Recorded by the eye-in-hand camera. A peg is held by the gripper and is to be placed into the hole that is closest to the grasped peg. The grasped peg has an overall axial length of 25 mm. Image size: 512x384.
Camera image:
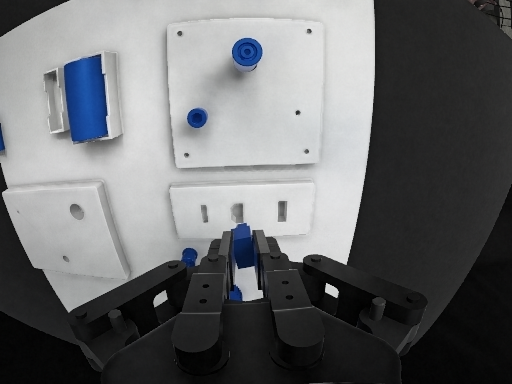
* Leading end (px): (243, 234)
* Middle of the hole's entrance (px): (236, 213)
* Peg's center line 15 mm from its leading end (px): (243, 245)
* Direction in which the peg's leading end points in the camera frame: [-0.07, -0.30, 0.95]
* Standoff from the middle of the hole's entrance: 34.0 mm
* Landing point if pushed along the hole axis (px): (242, 210)
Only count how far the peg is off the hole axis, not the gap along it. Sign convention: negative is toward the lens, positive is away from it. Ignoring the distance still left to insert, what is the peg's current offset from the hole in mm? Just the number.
-2.7
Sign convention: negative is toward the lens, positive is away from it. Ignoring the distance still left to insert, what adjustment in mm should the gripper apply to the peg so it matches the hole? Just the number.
2.7
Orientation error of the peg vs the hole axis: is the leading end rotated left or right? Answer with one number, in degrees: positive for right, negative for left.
0
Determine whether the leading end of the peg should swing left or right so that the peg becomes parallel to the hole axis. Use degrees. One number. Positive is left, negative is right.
0
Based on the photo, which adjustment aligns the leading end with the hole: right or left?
Left
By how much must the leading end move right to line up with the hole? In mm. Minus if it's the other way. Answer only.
-4.6
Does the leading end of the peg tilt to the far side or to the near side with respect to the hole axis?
Far side
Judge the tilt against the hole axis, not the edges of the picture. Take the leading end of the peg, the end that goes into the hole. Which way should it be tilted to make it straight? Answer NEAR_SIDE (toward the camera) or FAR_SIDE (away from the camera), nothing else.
NEAR_SIDE
